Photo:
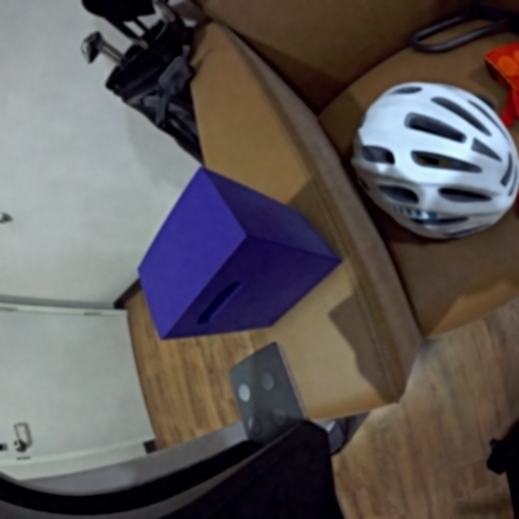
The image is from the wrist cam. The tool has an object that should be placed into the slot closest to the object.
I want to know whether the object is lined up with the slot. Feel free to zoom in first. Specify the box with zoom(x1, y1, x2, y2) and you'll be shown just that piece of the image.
zoom(110, 230, 360, 480)
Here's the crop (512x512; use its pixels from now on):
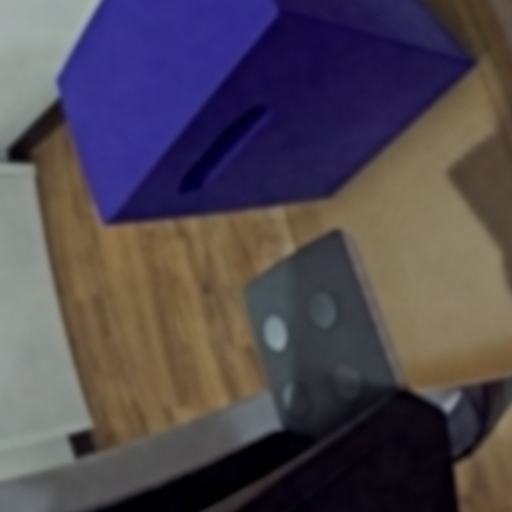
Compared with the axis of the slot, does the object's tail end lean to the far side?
no
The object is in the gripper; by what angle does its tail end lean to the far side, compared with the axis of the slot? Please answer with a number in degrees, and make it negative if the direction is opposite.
-6
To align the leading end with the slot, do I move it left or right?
left
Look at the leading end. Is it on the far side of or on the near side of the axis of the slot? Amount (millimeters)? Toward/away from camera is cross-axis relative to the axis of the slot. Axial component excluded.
far side, 3.2 mm
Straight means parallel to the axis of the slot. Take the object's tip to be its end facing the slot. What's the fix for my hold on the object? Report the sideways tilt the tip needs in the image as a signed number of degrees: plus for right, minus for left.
-11°
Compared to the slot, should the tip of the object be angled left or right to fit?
Left.
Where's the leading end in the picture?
[291, 260]
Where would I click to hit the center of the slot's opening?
[220, 153]
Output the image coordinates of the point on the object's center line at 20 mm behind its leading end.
[319, 348]
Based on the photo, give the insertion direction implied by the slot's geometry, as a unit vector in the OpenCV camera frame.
[-0.48, -0.73, 0.49]
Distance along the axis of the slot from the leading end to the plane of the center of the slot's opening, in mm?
28.6 mm
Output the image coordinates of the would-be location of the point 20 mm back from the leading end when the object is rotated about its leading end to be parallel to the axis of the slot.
[338, 341]
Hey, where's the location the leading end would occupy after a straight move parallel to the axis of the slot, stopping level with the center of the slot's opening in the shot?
[233, 153]
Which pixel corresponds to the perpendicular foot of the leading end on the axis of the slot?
[278, 263]
